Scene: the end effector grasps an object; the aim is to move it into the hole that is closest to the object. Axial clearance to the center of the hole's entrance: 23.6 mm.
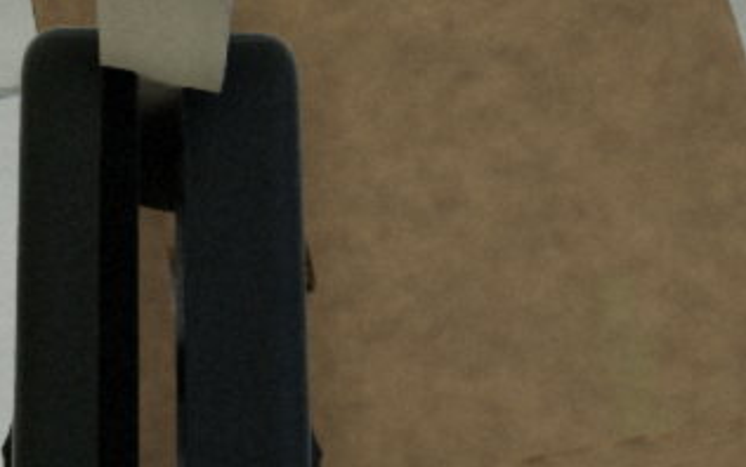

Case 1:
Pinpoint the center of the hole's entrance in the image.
(238, 269)

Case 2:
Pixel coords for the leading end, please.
(159, 201)

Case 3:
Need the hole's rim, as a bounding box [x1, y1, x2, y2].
[160, 219, 317, 318]

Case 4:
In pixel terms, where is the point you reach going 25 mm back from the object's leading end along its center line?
(163, 38)

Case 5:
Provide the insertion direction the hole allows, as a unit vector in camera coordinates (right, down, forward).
[0.15, 0.32, 0.94]

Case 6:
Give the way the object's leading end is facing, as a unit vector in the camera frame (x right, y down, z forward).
[0.03, 0.32, 0.95]

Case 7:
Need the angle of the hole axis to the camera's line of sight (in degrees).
18°

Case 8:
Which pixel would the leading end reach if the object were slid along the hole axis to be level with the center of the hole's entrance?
(192, 308)

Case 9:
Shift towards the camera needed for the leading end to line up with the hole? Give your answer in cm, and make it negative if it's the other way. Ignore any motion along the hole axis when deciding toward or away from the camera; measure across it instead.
-0.21

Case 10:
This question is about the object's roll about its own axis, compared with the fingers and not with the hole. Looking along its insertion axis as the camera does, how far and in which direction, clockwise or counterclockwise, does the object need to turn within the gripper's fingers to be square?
It needs to turn 12° counterclockwise in the fingers.

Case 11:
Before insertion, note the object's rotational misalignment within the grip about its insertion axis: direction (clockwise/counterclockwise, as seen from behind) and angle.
Clockwise, 12°

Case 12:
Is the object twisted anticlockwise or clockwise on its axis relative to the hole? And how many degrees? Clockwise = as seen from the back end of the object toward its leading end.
clockwise, 22°

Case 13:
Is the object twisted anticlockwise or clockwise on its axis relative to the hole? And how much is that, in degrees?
clockwise, 22°

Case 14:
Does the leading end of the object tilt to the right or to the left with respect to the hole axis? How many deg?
left, 6°

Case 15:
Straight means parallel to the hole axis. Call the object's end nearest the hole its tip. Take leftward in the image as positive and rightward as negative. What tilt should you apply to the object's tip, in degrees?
-6°

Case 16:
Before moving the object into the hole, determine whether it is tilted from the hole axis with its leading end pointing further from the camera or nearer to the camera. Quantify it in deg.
further, 2°

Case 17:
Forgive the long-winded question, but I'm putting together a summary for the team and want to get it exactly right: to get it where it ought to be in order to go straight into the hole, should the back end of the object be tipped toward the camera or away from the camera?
Away

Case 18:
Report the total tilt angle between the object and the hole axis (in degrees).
7°
